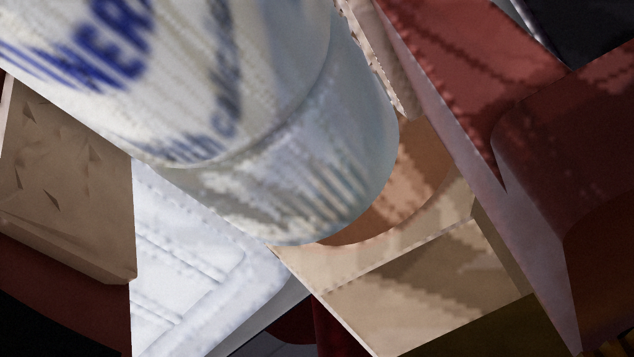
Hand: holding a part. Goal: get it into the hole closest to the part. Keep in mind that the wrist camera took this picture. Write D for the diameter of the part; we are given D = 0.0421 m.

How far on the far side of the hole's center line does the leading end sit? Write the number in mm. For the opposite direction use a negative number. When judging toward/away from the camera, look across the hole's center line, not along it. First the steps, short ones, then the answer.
Leading end at (308, 157), hole at (371, 175)
Gap along the axis ≈ 19.2 mm
Pushed straight in, it lands at (353, 214)
Its miss has a component of 21.4 px closer to the camera
Scale that way ≈ 2.24 px/mm
Offset = 21.4 / 2.24 = 9.6 mm
=> -9.6

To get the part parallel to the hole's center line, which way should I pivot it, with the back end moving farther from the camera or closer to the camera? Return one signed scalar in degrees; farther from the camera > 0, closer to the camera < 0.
+23

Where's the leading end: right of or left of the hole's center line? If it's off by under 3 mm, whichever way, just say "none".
left
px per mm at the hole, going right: 4.0
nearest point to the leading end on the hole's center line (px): (330, 118)
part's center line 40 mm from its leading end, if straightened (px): (185, 2)
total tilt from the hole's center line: 23°
